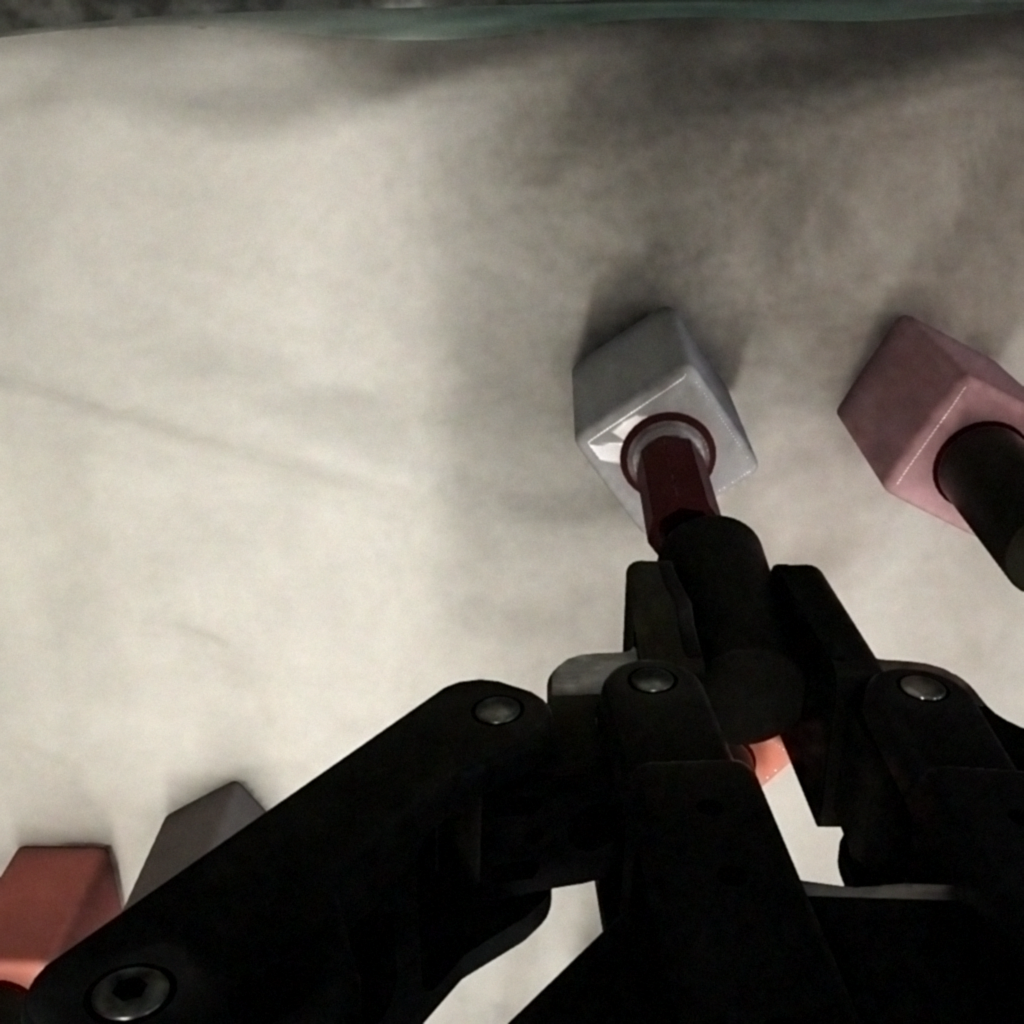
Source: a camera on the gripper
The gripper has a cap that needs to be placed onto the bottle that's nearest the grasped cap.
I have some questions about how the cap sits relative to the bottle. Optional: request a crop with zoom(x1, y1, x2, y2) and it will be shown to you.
zoom(580, 430, 910, 760)
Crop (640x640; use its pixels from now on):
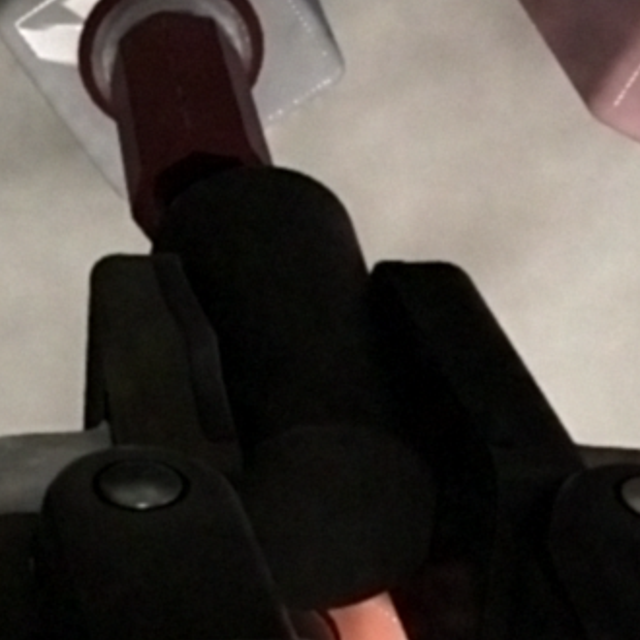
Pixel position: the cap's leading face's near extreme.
[231, 166]
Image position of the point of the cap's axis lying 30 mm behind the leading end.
[309, 479]
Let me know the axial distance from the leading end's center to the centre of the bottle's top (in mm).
7.2 mm
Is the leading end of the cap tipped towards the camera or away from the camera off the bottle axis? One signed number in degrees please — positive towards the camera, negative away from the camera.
4
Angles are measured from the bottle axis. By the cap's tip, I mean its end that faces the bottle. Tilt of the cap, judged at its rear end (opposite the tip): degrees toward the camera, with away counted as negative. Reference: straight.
-4°
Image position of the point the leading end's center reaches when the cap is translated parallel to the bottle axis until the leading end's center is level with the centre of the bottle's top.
[241, 211]
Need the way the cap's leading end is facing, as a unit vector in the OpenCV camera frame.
[0.02, -0.50, 0.87]
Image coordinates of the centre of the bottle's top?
[205, 201]
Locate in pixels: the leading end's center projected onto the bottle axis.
[214, 240]
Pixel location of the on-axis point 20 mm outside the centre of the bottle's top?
[233, 319]
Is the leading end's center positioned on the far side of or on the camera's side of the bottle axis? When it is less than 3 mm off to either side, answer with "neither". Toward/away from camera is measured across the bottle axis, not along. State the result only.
neither
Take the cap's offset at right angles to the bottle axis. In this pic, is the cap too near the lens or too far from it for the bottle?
Too far
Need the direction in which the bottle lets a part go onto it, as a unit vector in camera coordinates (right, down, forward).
[0.03, -0.44, 0.90]
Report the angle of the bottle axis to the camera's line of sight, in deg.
28°
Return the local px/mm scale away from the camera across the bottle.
10.4
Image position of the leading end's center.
[252, 251]
